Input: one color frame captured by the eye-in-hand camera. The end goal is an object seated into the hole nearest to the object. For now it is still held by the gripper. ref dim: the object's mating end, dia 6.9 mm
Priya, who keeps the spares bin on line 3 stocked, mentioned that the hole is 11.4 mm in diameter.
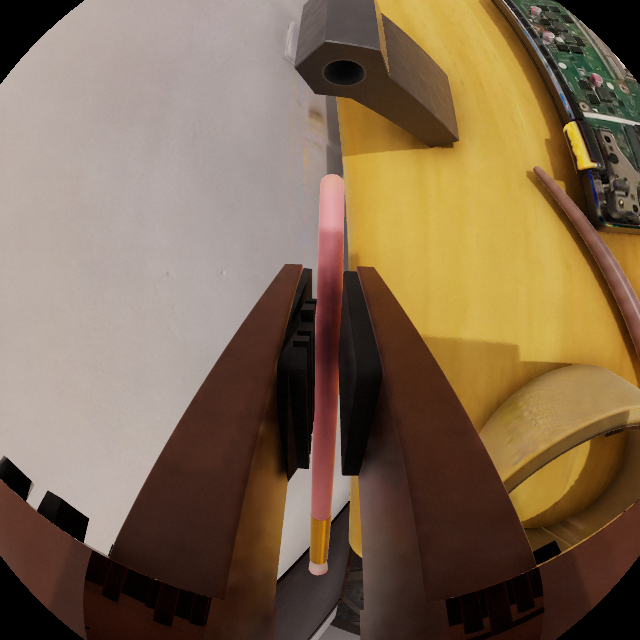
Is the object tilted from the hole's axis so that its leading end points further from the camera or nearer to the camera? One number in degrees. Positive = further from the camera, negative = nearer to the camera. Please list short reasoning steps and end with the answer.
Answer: If it were straight, the object would be seen about 67° from end-on
It's seen about 66° from end-on
Its rear end leans 67 - 66 = 1° nearer to the camera, so its leading end points further from the camera
So: 1
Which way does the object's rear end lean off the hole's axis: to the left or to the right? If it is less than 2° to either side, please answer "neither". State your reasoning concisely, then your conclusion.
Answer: Leading end at [332, 176]
50 mm back along its center line: [327, 351]
If it were straight, that would be at [325, 351]
The difference has a component of 2.0 px to the right
At about 3.58 px/mm, that's 2.0 / 3.58 = 0.6 mm
Its rear end leans asin(0.6 / 50) = 1° that way, so its leading end points to the left
So: neither
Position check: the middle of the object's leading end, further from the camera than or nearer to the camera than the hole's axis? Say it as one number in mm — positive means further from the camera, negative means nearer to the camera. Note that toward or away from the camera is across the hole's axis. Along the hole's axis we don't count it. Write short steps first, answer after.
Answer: Leading end at [332, 176], hole at [344, 73]
Gap along the axis ≈ 30.2 mm
Pushed straight in, it lands at [334, 96]
Its miss has a component of 23.8 px further from the camera
Scale that way ≈ 1.98 px/mm
Offset = 23.8 / 1.98 = 12.0 mm
So: 12.0
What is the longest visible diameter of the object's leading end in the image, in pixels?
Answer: 22
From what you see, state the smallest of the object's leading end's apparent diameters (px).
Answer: 8
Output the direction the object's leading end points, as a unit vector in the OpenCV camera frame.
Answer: [0.03, -0.99, -0.11]
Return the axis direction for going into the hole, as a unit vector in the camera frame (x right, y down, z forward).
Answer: [0.04, -0.99, -0.12]
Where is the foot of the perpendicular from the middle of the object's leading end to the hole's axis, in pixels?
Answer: [342, 158]
